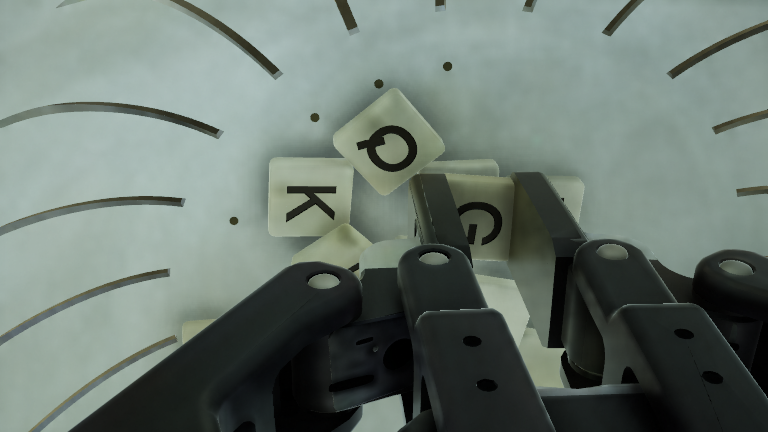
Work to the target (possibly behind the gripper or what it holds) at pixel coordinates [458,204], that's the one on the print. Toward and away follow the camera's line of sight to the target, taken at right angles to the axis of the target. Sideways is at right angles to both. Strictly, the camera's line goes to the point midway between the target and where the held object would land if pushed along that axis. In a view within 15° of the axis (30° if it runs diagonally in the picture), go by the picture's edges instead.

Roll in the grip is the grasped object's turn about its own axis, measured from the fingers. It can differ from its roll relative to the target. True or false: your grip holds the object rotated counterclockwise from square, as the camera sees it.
False
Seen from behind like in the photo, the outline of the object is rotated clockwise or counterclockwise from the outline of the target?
clockwise
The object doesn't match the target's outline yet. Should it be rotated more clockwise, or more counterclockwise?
It should be rotated more counterclockwise.
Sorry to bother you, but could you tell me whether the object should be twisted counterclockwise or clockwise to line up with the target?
Counterclockwise
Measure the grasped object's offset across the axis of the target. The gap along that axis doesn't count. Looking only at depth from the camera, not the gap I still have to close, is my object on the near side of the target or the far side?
It's on the near side.
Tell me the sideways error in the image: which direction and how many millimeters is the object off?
Right, 2.1 mm
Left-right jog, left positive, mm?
2.1 mm
